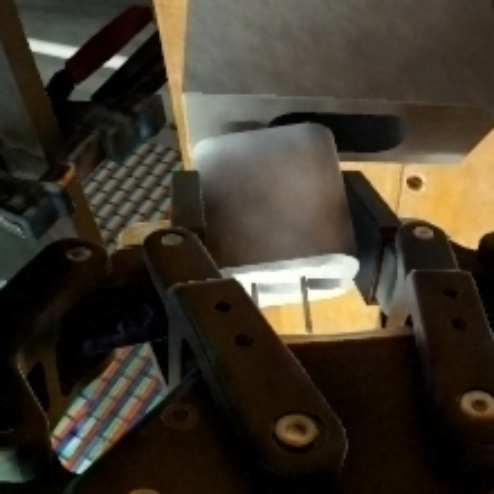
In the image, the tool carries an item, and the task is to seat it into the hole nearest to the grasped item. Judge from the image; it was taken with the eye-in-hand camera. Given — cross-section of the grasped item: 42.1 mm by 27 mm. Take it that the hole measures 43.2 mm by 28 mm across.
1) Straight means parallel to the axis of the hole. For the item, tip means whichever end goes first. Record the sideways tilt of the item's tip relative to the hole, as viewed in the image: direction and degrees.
Left, 7°

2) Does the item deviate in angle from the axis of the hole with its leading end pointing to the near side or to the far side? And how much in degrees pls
15° to the far side

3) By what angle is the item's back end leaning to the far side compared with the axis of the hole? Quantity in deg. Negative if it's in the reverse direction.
-15

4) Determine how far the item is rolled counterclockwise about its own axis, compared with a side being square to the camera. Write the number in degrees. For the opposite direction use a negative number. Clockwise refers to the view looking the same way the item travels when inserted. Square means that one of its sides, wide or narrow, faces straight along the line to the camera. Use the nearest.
2

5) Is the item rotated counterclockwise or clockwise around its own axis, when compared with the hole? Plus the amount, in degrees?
10° counterclockwise

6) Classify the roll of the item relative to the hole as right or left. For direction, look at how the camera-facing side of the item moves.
Left

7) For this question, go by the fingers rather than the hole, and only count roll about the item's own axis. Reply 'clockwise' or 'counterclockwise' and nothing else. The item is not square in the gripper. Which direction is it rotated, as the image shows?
counterclockwise

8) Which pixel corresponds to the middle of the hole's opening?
(338, 134)

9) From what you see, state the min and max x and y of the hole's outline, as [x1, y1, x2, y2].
[266, 112, 411, 152]

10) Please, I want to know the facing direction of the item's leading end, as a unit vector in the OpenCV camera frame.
[-0.03, -0.78, 0.62]

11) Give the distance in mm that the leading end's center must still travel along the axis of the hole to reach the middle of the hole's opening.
7.3 mm

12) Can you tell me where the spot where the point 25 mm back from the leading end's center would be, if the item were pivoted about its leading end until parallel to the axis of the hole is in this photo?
(263, 239)

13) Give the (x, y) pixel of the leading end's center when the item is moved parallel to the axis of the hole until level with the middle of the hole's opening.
(263, 135)

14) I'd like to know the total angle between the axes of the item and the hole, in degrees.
16
